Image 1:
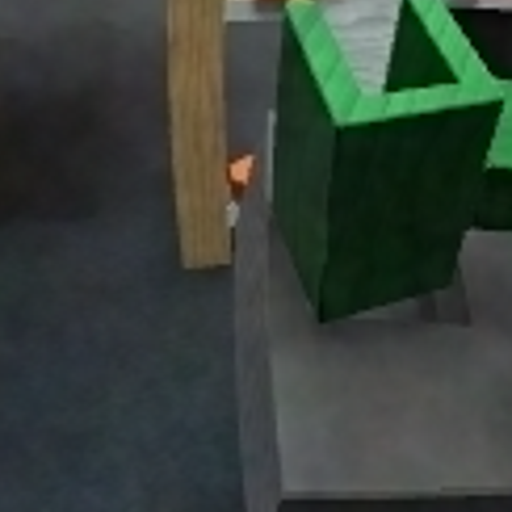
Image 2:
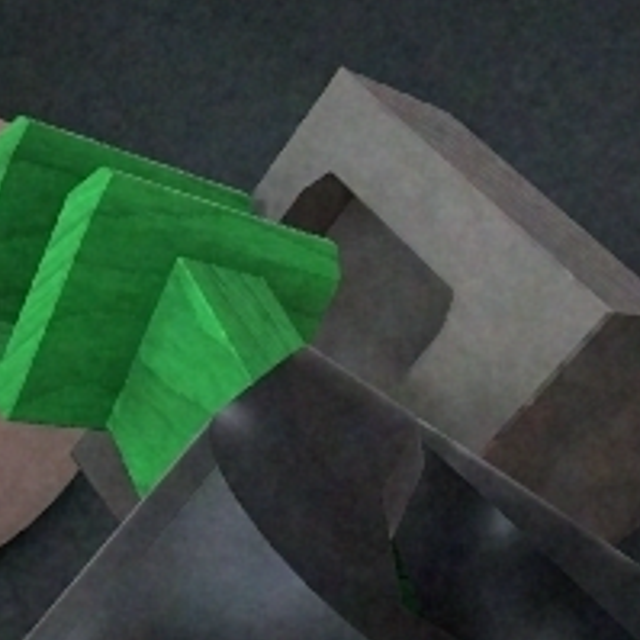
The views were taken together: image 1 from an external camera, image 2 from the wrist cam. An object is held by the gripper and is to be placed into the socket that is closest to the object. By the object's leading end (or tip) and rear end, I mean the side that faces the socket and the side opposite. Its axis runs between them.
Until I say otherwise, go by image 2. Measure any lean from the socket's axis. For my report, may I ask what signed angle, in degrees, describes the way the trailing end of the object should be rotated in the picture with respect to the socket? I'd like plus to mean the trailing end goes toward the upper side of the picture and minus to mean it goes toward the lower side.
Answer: -7°
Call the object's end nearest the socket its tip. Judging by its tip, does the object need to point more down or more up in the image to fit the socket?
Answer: up
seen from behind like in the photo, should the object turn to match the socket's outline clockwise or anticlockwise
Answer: clockwise
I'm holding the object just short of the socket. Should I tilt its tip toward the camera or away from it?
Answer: Away from the camera.
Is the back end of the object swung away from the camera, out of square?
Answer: Yes
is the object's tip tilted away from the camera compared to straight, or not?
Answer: no
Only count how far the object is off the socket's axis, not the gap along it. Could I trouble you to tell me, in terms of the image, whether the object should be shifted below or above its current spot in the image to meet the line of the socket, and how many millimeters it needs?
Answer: Below, 1.0 mm
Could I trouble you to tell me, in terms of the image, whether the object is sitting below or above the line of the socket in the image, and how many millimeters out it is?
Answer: Above, 1.0 mm
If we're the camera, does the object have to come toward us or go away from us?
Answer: toward us
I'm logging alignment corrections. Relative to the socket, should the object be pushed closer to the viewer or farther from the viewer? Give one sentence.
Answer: It should be pushed closer to the viewer.
